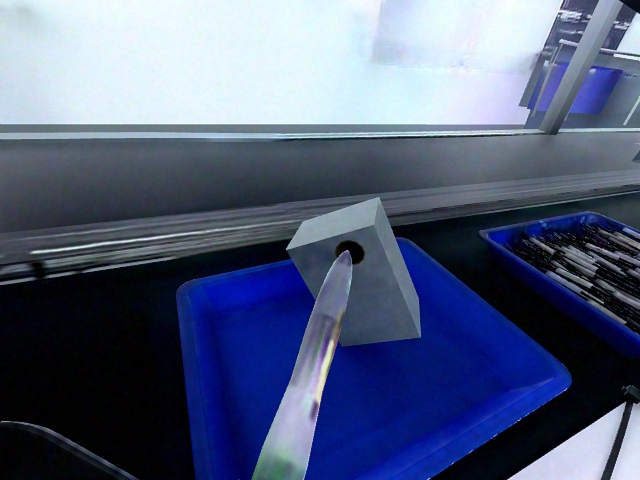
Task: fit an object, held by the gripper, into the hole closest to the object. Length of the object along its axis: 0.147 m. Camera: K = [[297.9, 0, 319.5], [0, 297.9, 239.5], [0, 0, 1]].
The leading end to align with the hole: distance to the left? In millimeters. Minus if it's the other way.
-1.9
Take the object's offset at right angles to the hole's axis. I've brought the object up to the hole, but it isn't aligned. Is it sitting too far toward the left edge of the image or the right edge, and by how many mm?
The left edge, 1.9 mm
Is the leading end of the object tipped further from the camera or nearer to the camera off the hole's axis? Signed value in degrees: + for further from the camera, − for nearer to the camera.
1
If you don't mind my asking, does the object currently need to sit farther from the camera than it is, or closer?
farther
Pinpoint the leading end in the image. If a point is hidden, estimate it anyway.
(347, 251)
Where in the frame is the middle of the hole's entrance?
(350, 253)
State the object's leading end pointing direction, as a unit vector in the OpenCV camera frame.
[0.24, -0.49, 0.84]
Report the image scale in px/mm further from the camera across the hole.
1.4
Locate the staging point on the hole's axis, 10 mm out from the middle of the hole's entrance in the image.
(347, 262)
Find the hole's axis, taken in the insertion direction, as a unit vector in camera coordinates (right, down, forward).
[0.24, -0.51, 0.83]
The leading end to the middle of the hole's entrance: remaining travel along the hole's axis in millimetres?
3.1 mm
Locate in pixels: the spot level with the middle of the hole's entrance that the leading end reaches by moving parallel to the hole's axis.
(348, 248)
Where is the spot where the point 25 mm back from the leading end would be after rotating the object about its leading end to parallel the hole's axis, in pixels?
(339, 277)
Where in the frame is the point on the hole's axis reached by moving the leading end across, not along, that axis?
(349, 255)
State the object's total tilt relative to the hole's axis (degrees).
1
